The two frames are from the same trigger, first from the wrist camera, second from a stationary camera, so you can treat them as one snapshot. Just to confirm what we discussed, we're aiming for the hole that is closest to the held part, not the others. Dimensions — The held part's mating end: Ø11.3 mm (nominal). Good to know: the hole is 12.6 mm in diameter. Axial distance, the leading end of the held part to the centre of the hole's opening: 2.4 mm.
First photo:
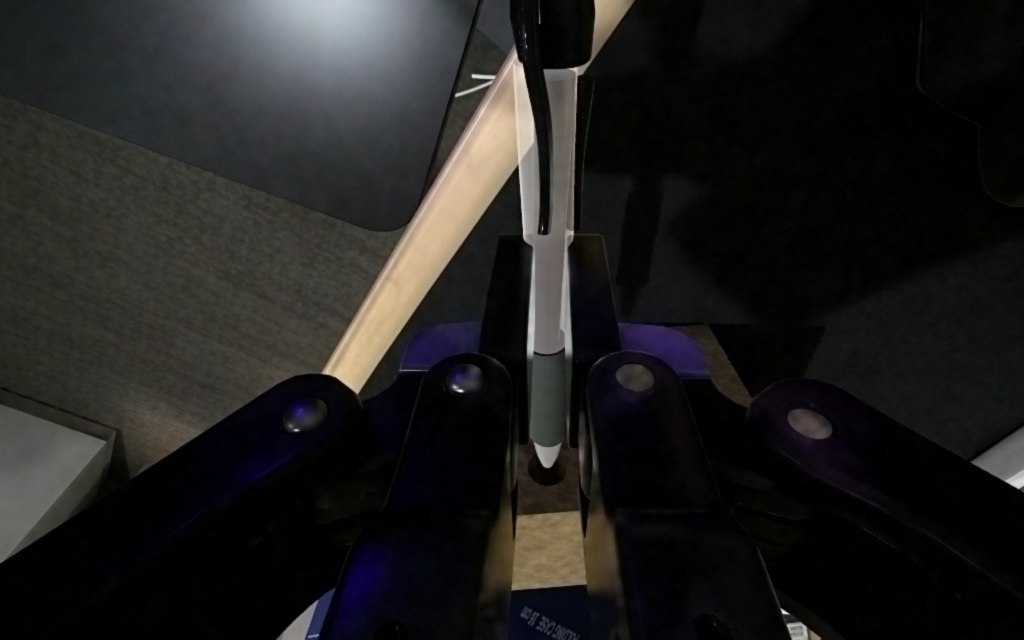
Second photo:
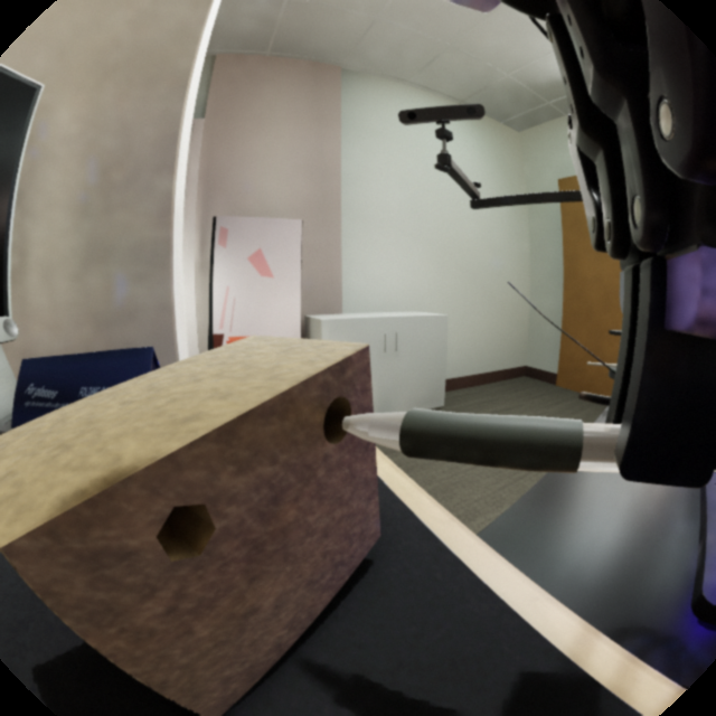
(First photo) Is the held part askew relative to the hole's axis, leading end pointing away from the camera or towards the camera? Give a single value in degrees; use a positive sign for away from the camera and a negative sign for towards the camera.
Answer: 4

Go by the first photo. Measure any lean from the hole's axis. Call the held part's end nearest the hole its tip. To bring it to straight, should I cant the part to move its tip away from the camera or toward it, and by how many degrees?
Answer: Tip toward the camera, 4°

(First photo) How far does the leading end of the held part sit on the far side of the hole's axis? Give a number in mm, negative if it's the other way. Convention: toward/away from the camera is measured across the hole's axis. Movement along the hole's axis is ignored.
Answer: 0.3

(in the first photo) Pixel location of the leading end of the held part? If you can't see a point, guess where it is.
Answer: (547, 462)

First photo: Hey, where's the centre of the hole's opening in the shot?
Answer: (547, 468)

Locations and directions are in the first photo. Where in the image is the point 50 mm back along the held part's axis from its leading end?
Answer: (548, 354)

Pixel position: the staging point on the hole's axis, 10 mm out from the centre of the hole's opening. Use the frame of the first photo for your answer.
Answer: (547, 448)

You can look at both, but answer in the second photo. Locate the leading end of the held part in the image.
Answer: (346, 423)

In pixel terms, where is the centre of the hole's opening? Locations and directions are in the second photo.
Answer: (338, 420)

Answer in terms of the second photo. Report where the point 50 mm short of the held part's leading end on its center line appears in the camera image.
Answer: (555, 445)

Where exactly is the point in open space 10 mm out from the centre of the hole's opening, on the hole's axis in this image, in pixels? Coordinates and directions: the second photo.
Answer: (372, 428)

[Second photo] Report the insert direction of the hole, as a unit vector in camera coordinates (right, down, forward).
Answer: [-0.86, -0.09, 0.51]

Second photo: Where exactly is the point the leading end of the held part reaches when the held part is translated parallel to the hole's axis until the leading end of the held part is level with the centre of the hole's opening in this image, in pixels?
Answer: (338, 421)

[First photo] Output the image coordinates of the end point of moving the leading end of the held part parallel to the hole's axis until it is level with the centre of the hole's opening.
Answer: (547, 467)

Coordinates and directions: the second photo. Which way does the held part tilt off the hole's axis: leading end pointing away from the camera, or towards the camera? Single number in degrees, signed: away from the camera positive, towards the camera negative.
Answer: 2

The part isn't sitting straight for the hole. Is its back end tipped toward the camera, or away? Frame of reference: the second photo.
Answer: Toward

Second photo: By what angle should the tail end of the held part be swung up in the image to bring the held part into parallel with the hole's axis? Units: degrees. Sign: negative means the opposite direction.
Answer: -4

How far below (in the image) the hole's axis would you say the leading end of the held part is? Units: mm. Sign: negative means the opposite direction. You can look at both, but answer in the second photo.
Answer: 0.3
